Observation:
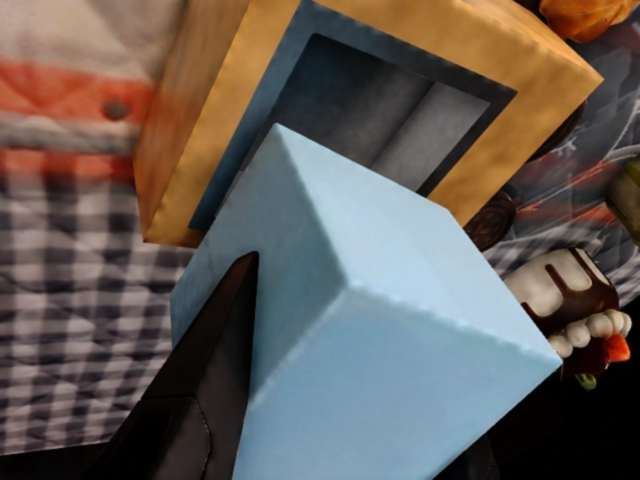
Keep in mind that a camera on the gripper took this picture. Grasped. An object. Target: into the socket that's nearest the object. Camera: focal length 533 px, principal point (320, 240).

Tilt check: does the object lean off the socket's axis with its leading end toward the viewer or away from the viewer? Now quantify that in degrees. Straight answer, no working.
13 deg away
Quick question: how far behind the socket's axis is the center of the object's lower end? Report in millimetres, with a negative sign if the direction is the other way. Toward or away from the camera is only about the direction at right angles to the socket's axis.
12.1
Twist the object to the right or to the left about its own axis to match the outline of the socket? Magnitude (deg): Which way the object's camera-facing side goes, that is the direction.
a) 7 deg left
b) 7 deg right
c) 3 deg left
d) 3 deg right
a
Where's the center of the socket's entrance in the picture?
(351, 160)
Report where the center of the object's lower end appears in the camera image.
(310, 250)
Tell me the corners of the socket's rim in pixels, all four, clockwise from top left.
(313, 30), (490, 103), (375, 242), (212, 217)
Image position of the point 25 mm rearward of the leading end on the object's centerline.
(333, 309)
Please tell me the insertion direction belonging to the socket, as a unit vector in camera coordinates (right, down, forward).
[-0.29, -0.74, 0.60]
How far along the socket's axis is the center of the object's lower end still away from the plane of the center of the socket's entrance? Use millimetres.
15.2 mm
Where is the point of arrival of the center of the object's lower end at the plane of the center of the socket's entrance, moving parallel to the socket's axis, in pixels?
(296, 213)
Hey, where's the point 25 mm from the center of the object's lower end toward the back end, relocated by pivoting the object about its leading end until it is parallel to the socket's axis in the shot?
(337, 322)
